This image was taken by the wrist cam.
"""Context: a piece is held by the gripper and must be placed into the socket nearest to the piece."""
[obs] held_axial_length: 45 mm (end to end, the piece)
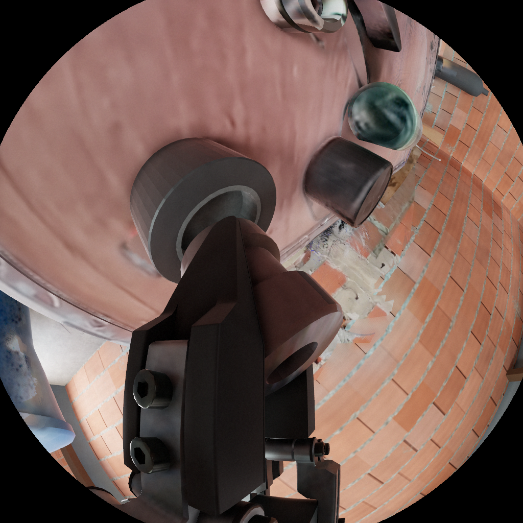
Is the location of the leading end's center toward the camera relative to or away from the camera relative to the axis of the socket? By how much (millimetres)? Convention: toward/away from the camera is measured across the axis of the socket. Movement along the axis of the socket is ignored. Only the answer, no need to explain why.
Away, 0.1 mm
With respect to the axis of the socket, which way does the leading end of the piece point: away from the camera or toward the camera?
Away
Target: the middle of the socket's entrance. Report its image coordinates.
[222, 230]
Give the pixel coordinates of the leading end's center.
[224, 259]
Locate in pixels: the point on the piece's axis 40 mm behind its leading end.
[293, 341]
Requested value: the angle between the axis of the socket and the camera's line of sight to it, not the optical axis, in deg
50 degrees
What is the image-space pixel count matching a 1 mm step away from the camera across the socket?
1.6
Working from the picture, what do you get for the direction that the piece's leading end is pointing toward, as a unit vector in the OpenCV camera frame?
[-0.54, -0.51, 0.67]
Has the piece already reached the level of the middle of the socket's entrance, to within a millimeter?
No
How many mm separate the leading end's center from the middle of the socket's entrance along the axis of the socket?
10.8 mm
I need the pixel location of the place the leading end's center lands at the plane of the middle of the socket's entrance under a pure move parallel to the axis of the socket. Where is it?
[209, 242]
